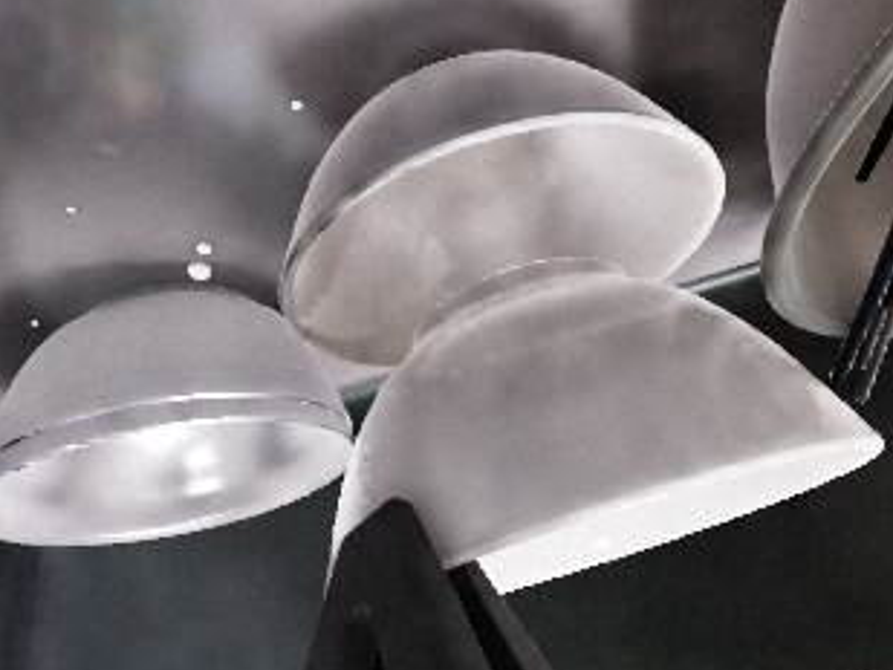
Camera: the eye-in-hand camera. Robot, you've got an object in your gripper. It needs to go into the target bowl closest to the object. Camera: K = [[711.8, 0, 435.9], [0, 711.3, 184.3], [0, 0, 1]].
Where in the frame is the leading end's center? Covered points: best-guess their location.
[518, 311]
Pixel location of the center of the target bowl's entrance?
[507, 270]
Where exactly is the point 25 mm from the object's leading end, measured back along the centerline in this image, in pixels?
[553, 411]
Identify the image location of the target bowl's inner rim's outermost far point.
[532, 344]
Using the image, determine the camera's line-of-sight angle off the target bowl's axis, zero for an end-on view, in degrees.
63°
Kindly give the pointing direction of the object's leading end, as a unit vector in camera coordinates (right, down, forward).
[-0.26, -0.80, 0.54]
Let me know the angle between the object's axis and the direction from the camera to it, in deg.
69°
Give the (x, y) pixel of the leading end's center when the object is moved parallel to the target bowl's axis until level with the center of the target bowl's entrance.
[504, 270]
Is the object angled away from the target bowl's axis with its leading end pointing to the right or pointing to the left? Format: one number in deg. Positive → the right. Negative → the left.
-1
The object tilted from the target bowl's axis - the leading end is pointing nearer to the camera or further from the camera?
nearer
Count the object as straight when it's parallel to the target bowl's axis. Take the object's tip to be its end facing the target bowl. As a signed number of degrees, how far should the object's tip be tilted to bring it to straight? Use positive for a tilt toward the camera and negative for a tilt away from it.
-2°
